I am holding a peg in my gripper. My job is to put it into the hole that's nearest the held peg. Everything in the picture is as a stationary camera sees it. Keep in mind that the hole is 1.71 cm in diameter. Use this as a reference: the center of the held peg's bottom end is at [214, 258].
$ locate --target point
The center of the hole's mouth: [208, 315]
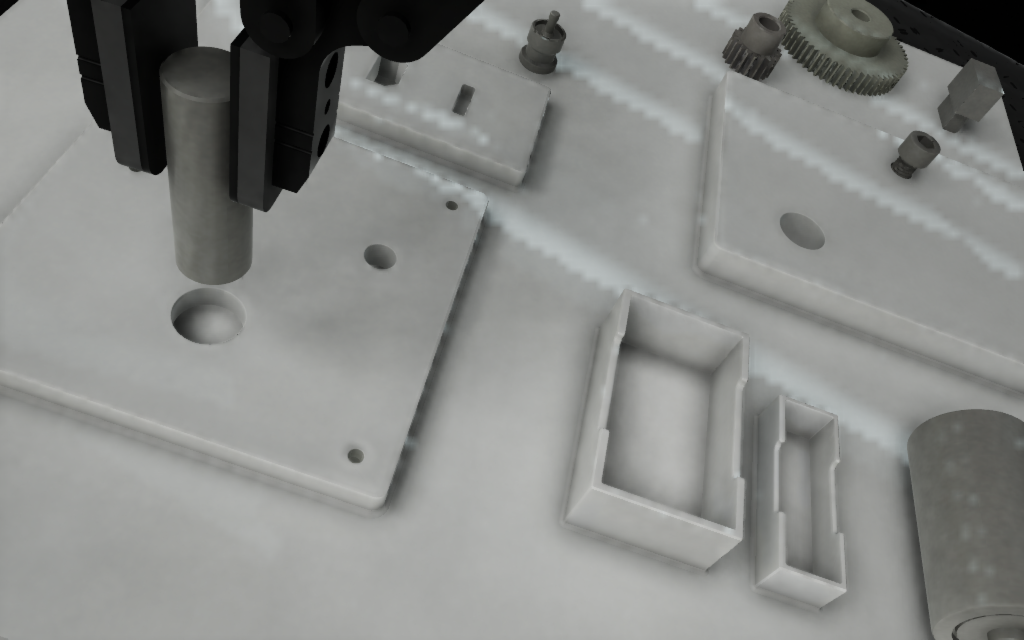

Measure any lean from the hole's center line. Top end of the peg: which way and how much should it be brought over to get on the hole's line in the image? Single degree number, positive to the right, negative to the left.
3.0°
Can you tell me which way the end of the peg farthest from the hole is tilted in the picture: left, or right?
Left
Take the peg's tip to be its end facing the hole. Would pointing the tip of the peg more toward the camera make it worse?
Yes
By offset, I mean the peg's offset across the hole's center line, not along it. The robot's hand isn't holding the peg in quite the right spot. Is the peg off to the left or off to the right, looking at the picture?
It's off to the right.
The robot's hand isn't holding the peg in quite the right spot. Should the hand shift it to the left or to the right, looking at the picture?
It should shift it to the left.
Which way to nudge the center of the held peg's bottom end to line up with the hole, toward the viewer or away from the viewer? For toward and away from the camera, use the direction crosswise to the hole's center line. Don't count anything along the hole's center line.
away
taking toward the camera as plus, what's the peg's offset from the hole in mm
+3 mm
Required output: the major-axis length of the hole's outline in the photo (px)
74 px
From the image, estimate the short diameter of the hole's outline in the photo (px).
56 px
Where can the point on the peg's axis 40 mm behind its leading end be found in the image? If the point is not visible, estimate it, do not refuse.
[209, 114]
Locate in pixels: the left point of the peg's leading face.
[175, 257]
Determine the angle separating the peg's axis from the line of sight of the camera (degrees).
42.3 deg
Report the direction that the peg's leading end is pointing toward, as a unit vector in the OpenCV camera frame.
[-0.23, 0.62, 0.75]
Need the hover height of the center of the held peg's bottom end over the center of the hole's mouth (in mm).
25 mm
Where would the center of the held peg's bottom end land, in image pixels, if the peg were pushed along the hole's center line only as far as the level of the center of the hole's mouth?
[211, 326]
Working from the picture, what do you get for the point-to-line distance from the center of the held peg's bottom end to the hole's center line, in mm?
3 mm
